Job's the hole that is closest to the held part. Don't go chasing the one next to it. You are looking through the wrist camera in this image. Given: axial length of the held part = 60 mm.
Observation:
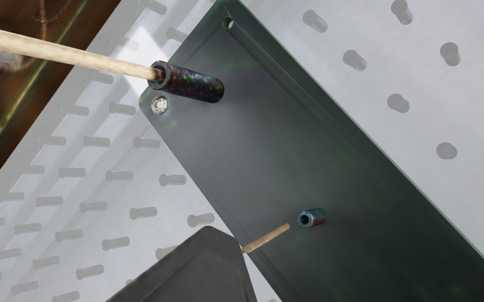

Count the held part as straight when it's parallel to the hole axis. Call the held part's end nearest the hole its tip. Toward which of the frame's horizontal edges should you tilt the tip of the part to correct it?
Toward the bottom edge
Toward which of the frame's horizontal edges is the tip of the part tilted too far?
Toward the top edge
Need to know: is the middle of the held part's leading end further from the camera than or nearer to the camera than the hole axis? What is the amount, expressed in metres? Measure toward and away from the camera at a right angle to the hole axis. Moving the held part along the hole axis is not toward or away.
0.0050 m further
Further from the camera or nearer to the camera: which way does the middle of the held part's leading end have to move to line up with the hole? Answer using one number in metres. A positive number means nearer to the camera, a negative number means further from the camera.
0.0050
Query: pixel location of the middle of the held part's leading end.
(287, 226)
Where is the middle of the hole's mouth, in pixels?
(304, 219)
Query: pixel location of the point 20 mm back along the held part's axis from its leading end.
(262, 240)
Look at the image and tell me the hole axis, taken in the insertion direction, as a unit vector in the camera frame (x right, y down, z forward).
[0.49, 0.04, 0.87]
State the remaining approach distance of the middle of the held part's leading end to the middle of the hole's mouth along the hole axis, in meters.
0.0049 m
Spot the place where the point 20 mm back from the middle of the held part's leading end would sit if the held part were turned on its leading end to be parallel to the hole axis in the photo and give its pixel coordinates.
(261, 232)
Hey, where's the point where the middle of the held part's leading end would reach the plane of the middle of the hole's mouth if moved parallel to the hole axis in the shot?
(292, 224)
